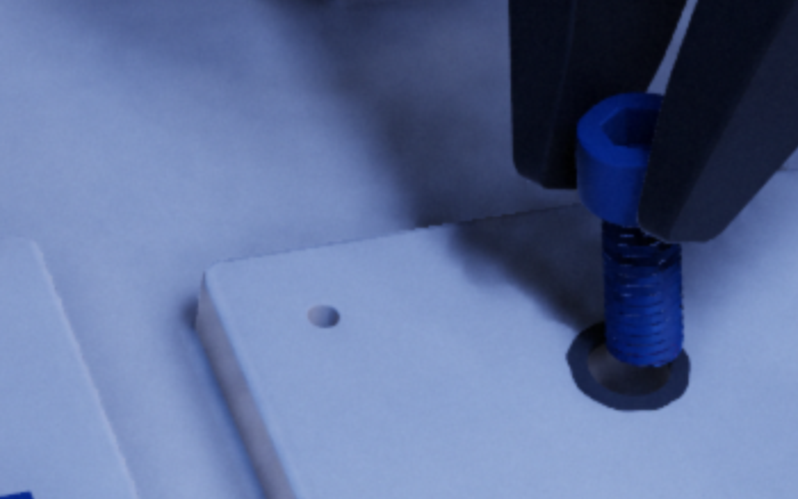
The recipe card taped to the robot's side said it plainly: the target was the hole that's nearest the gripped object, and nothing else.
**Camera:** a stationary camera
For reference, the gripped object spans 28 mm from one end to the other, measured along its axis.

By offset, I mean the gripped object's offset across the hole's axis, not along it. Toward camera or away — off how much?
1.7 mm away from the camera.

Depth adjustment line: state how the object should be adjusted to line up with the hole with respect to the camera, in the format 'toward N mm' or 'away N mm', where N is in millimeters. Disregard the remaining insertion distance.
toward 1.7 mm

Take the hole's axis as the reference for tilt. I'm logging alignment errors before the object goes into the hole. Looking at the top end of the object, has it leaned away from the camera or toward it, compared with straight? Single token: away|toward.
away

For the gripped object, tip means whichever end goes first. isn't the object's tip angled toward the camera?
yes

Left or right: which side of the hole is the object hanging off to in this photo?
right

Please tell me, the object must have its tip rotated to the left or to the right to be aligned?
To the left.

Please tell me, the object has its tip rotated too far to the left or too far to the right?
Too far to the right.
